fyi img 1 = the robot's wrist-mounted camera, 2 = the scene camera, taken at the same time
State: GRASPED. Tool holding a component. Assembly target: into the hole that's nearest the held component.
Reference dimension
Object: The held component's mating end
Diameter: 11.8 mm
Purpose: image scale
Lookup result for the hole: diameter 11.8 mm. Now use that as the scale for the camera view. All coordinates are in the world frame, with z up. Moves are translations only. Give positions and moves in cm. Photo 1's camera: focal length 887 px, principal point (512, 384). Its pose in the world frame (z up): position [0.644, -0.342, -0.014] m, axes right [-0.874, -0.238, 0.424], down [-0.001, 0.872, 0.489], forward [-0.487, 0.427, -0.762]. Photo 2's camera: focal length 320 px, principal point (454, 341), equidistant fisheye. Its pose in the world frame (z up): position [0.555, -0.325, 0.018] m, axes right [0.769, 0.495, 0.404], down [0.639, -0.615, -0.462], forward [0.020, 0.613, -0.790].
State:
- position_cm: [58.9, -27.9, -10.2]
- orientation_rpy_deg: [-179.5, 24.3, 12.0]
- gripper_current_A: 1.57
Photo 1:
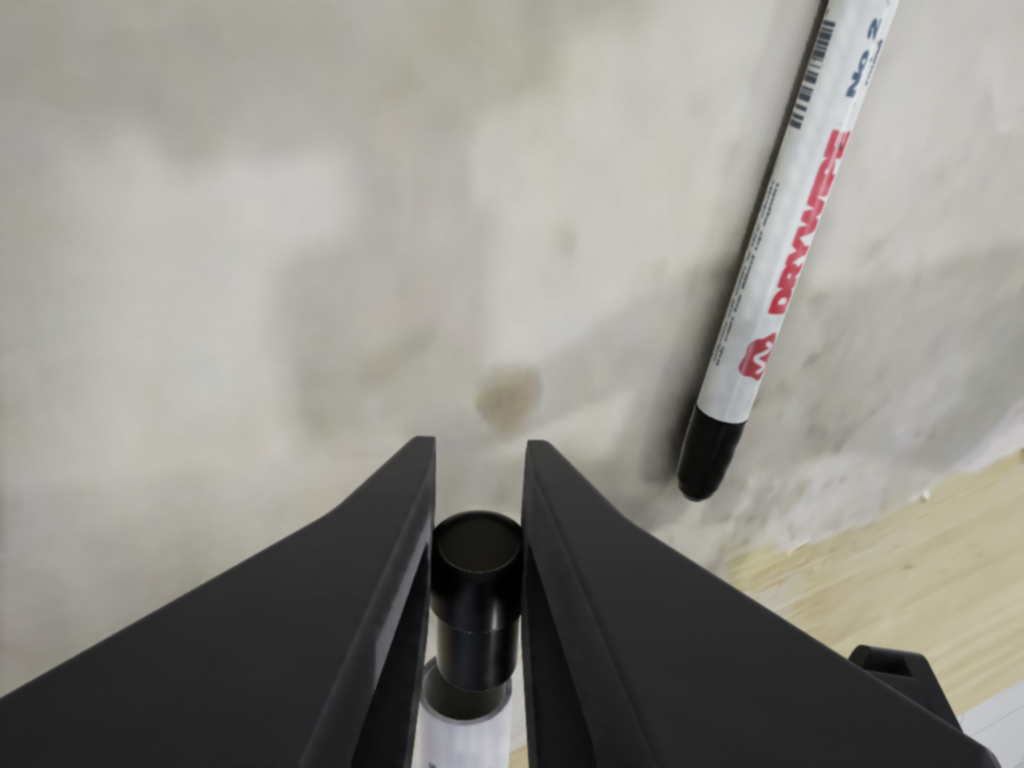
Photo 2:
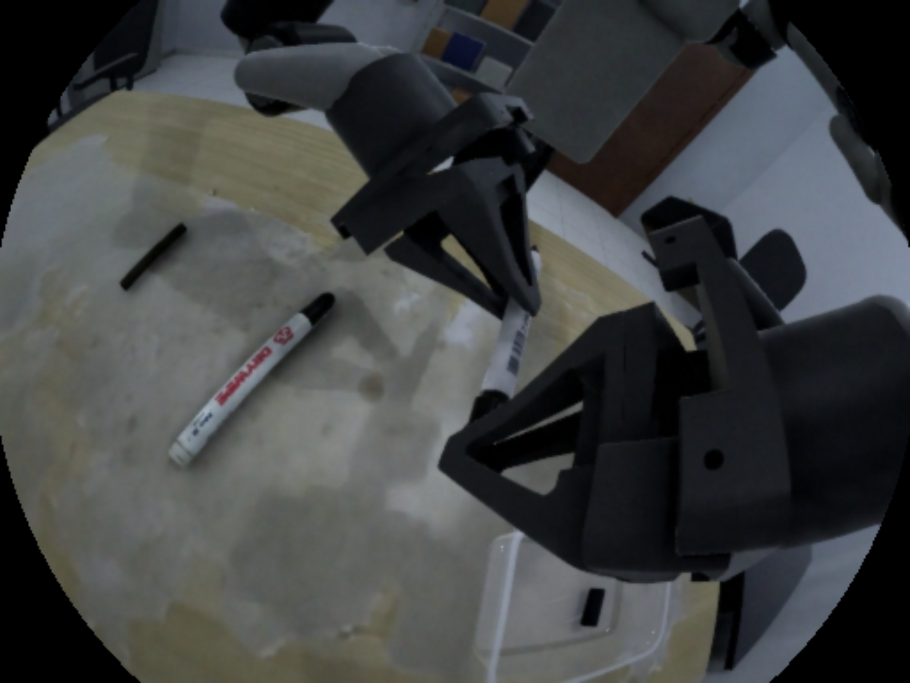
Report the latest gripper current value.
1.57 A
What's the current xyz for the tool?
[58.9, -27.9, -10.2]
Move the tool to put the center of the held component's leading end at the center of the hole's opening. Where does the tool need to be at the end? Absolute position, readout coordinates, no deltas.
[59.1, -27.5, -10.1]
